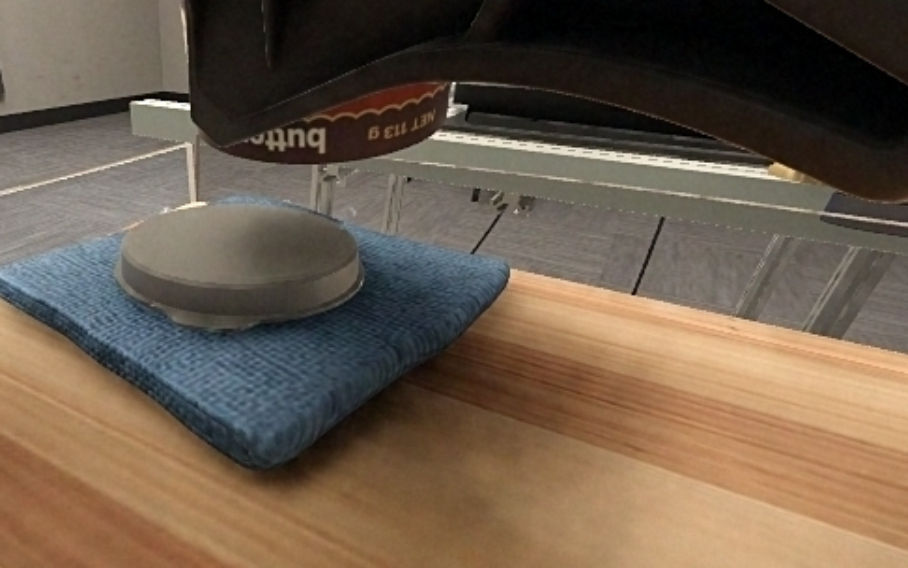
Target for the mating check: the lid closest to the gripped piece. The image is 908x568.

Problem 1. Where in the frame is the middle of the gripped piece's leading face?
(318, 113)
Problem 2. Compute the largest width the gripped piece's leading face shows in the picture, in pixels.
251 px
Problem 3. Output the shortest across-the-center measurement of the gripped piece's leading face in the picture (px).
88 px
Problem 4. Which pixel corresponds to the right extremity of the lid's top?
(360, 240)
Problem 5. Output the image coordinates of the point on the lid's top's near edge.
(229, 286)
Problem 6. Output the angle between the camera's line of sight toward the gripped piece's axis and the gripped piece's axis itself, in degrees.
71°
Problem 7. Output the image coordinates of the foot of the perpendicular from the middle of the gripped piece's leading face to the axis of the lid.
(240, 124)
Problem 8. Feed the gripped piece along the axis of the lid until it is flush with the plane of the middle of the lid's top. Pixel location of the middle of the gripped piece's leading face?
(310, 216)
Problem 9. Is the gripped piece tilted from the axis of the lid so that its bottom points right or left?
Right
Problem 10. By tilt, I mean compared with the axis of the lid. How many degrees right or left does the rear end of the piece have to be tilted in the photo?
5° right.
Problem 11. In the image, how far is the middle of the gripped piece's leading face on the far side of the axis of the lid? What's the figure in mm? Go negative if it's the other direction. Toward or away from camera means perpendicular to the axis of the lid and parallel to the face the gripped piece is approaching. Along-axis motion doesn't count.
19.6
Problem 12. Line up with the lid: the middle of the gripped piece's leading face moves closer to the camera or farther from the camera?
Closer
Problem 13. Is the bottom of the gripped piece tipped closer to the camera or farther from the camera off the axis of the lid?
Farther
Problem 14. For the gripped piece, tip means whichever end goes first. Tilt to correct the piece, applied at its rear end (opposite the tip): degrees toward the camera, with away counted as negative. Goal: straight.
-10°
